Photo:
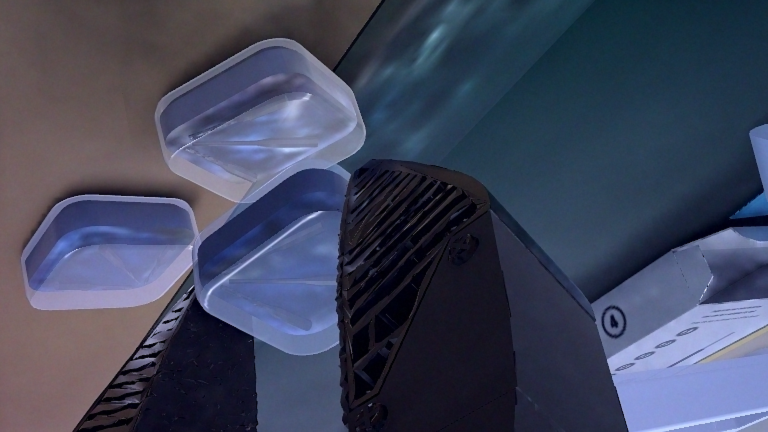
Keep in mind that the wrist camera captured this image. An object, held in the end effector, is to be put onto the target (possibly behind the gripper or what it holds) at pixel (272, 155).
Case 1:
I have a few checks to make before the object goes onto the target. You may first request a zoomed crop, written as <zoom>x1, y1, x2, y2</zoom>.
<zoom>80, 70, 440, 430</zoom>
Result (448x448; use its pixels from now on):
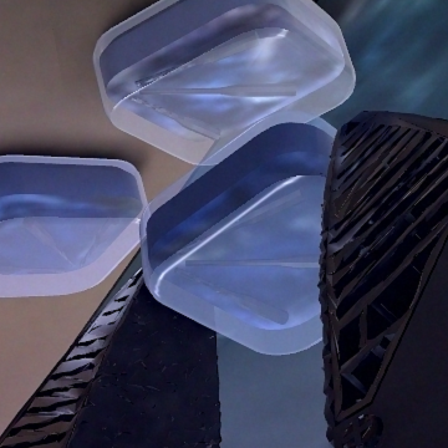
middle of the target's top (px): [239, 106]
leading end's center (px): [279, 205]
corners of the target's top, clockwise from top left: [92, 121], [274, 19], [371, 93], [210, 177]
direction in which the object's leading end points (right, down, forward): [-0.20, -0.72, 0.66]
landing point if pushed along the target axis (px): [245, 95]
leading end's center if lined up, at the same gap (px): [272, 215]
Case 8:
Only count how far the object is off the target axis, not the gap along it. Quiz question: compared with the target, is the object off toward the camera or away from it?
Toward it
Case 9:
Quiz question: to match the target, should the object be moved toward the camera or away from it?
Away from it
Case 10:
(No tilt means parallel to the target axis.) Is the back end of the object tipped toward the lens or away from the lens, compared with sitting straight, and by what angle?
Toward the lens, 17.8°
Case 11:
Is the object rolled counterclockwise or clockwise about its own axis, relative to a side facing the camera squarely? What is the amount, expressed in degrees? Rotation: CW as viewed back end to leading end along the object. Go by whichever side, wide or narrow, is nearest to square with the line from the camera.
counterclockwise, 33.9°
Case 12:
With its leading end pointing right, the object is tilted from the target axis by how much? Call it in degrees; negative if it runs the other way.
4.5
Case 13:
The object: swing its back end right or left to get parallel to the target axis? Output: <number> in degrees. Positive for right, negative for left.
4.5
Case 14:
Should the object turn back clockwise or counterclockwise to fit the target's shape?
clockwise
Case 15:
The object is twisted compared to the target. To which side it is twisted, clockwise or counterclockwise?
Counterclockwise
